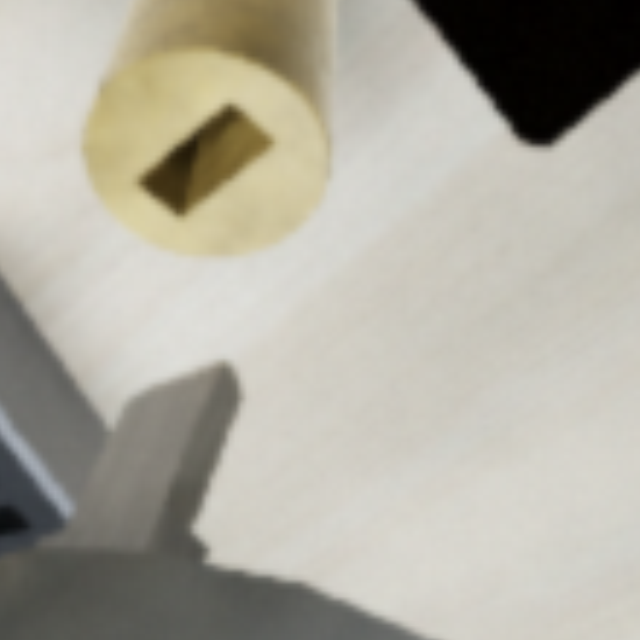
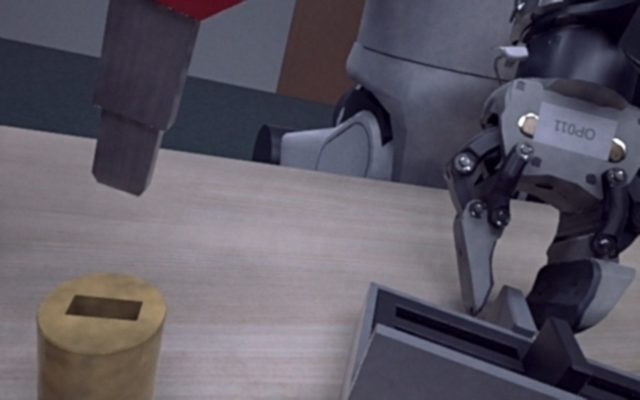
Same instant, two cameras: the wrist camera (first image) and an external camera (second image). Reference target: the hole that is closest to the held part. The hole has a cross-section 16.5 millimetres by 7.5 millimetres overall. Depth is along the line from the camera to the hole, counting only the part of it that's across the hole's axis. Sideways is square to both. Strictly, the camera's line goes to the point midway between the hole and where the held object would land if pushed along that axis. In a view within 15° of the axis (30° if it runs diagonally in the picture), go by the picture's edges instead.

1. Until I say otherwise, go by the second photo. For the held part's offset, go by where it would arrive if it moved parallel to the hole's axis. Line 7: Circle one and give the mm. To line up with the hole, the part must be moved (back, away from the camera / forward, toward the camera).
Forward, toward the camera, 3.8 mm

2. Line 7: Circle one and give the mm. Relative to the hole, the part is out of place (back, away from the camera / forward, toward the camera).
Back, away from the camera, 3.8 mm

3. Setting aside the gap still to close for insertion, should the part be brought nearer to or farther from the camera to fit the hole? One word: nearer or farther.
nearer

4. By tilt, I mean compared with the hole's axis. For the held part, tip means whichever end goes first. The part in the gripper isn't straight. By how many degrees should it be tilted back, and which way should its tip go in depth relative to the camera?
9°, tip toward the camera

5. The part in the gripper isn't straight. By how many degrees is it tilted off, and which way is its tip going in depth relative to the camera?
9°, tip away from the camera

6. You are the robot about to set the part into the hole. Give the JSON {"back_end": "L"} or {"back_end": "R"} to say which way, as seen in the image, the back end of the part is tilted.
{"back_end": "R"}

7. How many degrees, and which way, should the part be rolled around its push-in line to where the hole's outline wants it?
8° counterclockwise.

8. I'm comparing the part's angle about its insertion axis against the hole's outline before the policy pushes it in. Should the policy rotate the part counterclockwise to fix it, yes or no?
Yes.

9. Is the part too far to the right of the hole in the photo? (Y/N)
Y
